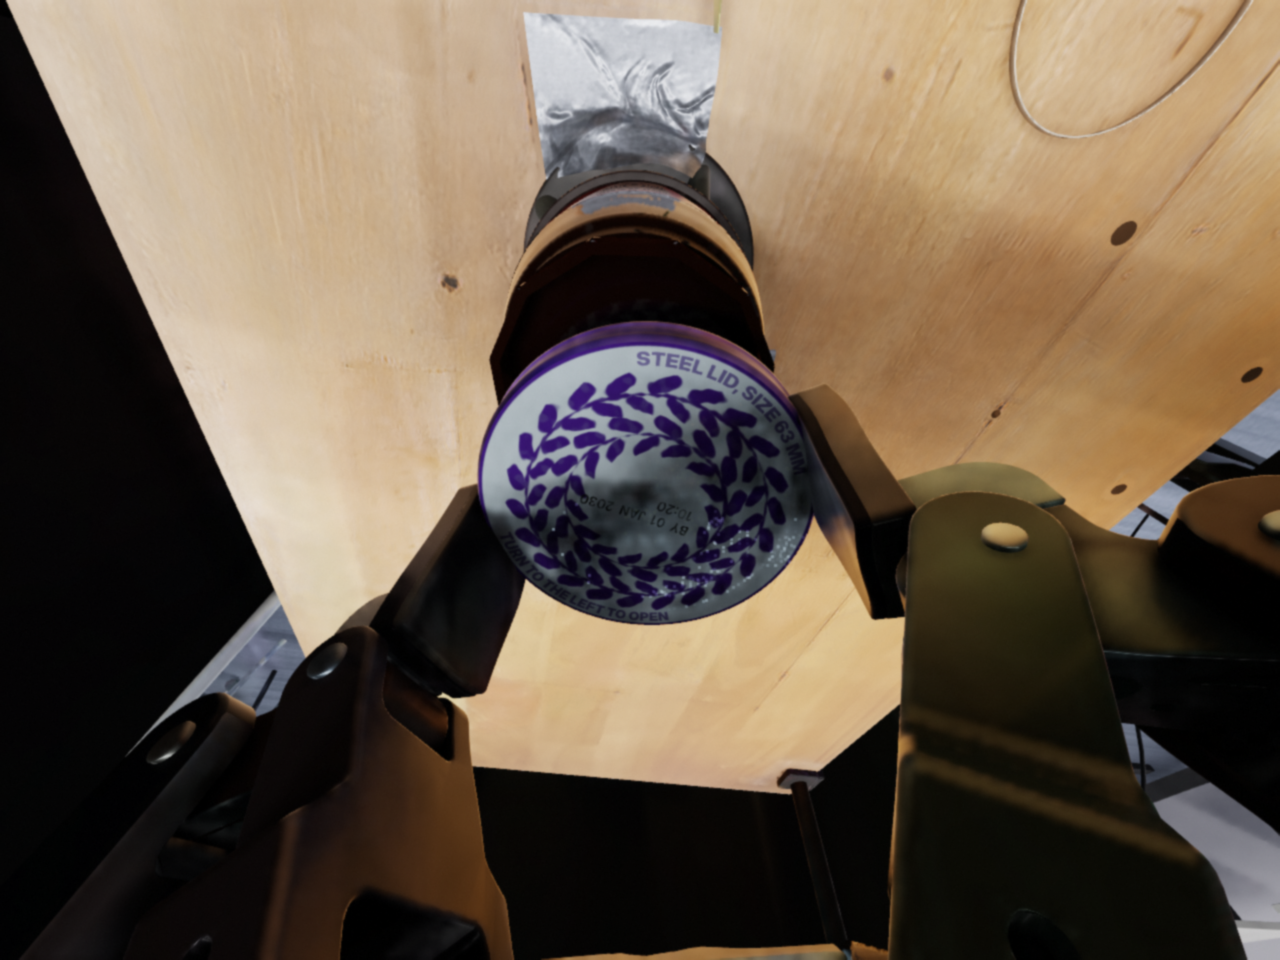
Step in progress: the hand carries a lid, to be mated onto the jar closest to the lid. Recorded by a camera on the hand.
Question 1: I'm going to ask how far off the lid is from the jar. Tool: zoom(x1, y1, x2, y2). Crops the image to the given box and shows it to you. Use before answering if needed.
zoom(370, 90, 1020, 740)
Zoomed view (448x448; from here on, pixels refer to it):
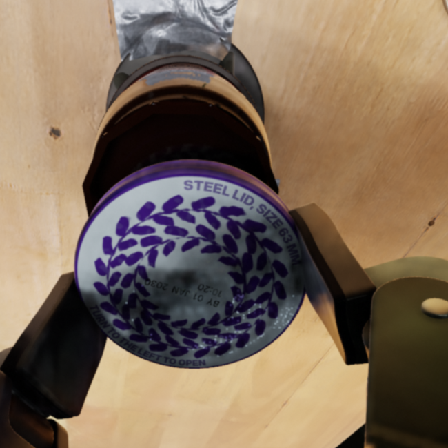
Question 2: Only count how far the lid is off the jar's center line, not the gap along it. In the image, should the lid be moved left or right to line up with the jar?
Left
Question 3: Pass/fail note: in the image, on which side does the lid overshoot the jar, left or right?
Right
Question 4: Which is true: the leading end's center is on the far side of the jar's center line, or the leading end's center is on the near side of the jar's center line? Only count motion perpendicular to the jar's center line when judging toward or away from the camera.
Far side
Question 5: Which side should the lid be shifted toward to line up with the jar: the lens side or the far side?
the lens side
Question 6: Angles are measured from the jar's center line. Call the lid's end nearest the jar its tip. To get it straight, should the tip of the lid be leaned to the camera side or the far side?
Lean it 5.6° to the camera side.
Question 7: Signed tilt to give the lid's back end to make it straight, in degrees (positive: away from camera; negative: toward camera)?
+5.6°
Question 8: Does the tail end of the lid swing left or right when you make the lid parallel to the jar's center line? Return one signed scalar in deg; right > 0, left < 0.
2.6
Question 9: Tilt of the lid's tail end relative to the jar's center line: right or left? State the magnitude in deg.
Left, 2.6°
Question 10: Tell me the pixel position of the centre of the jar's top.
[180, 212]
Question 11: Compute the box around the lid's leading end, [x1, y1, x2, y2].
[81, 159, 303, 350]
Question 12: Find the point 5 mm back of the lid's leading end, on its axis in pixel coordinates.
[189, 282]
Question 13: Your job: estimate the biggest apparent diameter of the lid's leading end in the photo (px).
221 px
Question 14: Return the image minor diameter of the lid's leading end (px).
191 px
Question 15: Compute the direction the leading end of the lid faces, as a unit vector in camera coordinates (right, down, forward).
[0.05, -0.51, 0.86]
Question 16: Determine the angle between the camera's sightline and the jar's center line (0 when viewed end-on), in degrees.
25.2°
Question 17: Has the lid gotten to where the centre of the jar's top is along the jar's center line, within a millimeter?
No
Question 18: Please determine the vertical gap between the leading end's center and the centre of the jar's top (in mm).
12.5 mm
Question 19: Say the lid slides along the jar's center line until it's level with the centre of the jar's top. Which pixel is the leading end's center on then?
[190, 251]
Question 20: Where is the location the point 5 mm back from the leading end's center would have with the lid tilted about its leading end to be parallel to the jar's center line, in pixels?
[190, 283]
